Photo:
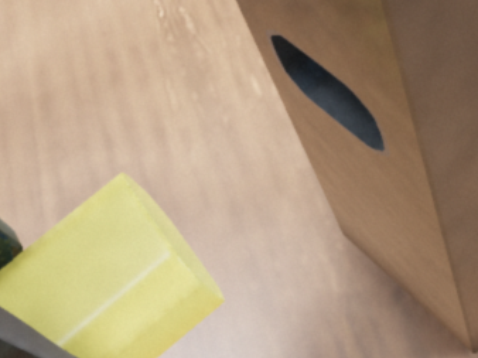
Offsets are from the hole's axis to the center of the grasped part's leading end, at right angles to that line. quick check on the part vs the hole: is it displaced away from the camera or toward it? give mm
toward the camera, 7 mm
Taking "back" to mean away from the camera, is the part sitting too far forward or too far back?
too far forward
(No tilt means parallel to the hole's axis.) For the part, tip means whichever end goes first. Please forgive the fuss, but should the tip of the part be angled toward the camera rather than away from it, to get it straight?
No
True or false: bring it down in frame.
False
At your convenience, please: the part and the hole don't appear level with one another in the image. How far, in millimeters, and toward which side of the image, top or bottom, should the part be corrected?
Toward the top, 2 mm
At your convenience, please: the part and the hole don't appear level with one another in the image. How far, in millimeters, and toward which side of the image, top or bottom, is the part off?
Toward the bottom, 2 mm
